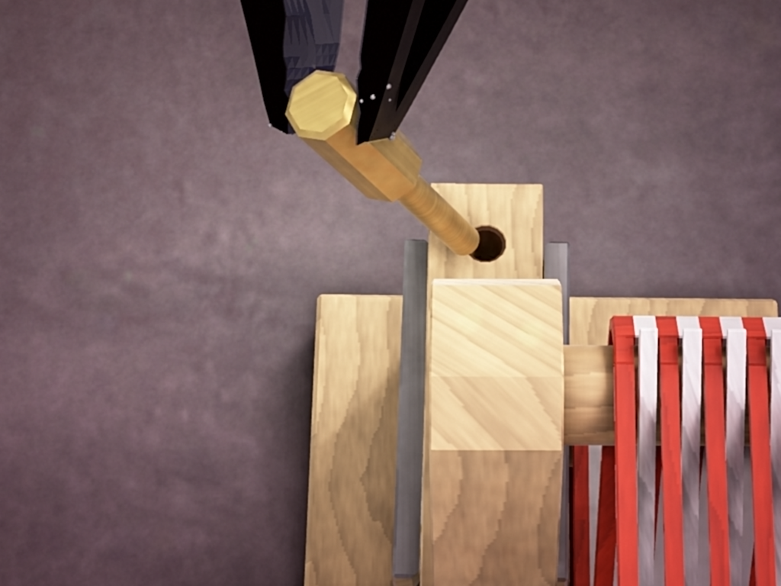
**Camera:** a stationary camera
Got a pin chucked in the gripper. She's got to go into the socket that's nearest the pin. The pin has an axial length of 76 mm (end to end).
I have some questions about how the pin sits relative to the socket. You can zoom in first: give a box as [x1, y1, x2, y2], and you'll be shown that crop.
[390, 170, 540, 320]
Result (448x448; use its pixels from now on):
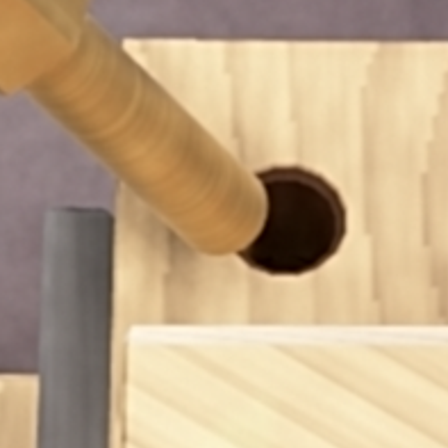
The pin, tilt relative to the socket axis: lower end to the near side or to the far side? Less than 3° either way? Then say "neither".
far side
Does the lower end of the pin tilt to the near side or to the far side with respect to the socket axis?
far side
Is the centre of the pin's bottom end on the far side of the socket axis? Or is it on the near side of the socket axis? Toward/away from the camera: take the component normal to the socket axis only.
near side
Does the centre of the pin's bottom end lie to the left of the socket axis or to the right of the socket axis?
left
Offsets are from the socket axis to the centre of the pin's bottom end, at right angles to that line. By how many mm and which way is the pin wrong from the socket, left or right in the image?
4 mm left
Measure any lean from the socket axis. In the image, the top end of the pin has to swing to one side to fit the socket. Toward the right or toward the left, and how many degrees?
Toward the right, 18°
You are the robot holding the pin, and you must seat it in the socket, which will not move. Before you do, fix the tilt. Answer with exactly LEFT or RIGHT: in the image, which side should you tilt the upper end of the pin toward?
RIGHT
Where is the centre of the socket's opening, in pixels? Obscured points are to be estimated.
(285, 220)
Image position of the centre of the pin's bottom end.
(229, 217)
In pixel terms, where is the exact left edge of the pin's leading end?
(184, 222)
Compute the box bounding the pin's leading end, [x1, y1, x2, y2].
[184, 171, 273, 262]
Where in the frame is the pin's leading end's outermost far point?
(226, 172)
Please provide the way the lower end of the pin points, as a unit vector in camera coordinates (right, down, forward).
[0.34, 0.28, 0.90]
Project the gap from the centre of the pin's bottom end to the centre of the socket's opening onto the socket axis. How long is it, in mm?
4 mm
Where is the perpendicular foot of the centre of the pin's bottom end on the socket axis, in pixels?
(285, 191)
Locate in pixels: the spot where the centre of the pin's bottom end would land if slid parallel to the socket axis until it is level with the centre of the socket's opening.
(229, 245)
